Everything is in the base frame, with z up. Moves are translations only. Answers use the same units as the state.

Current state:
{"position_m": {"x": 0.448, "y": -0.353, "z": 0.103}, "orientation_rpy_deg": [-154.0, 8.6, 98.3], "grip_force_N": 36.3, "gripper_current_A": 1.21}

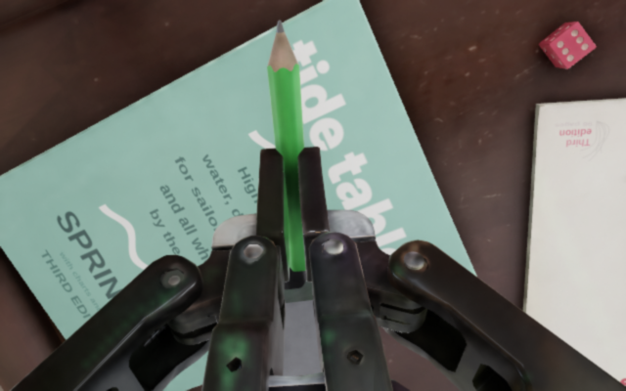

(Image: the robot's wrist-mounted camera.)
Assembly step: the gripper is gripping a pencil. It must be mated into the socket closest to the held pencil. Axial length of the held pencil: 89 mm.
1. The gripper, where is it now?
{"x": 0.448, "y": -0.353, "z": 0.103}
